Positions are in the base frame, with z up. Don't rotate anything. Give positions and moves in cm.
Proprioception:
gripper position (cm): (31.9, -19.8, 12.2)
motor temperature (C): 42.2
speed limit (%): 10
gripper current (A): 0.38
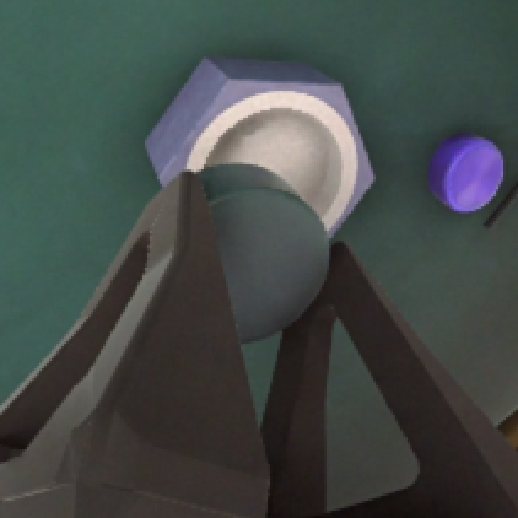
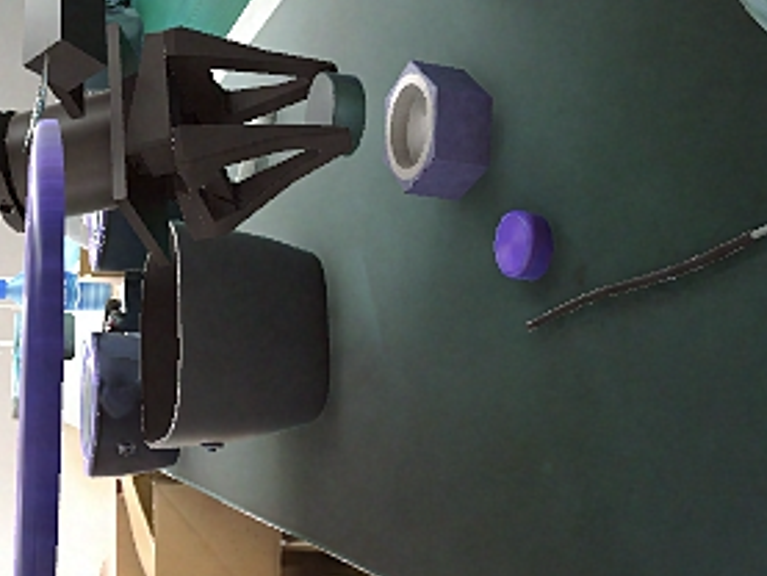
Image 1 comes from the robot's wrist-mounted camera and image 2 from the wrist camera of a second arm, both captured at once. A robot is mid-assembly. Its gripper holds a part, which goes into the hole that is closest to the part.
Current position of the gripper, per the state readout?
(31.9, -19.8, 12.2)
